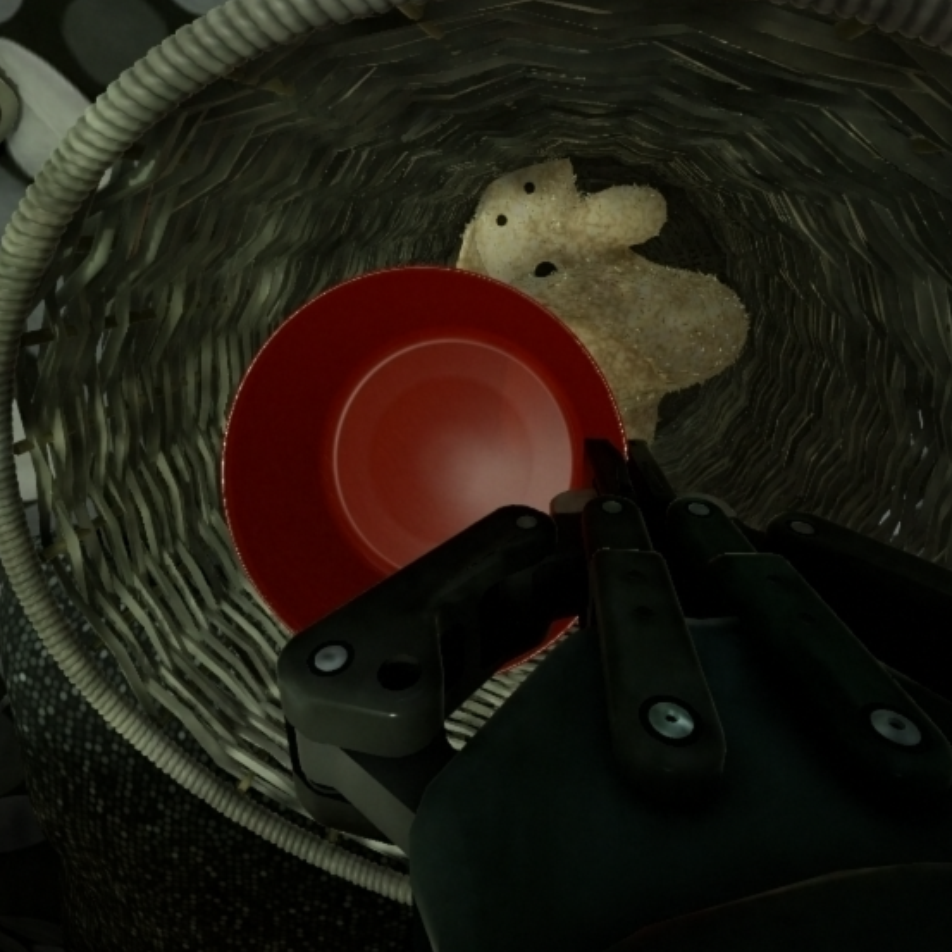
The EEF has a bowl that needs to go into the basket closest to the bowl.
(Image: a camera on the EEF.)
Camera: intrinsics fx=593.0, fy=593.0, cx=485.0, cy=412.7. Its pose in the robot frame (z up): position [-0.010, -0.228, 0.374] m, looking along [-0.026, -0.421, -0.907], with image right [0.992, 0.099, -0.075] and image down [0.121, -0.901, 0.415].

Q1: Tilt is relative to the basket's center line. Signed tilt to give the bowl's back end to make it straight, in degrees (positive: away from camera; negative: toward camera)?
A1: +24°
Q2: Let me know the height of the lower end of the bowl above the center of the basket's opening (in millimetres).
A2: 28.7 mm
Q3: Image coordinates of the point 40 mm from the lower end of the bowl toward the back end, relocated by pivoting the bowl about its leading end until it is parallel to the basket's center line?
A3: (433, 527)
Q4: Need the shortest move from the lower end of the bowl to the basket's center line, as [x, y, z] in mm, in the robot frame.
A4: [40.8, 0.9, 0.0]
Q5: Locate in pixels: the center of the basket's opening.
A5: (560, 437)
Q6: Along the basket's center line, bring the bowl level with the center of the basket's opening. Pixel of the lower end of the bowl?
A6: (459, 426)
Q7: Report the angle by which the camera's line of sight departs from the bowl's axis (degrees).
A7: 13 degrees
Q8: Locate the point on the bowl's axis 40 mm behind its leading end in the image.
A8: (420, 473)
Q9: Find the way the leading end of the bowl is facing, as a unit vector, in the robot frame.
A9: [0.13, -0.39, -0.91]
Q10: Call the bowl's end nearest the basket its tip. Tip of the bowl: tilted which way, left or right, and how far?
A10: 6° to the right
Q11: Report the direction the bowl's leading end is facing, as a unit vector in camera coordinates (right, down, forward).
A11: [0.16, -0.01, 0.99]
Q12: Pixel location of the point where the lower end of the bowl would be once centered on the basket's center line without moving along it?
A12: (564, 473)
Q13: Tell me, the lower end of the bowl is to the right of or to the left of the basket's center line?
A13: Left
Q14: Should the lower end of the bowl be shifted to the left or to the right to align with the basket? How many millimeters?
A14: Right, 40.8 mm
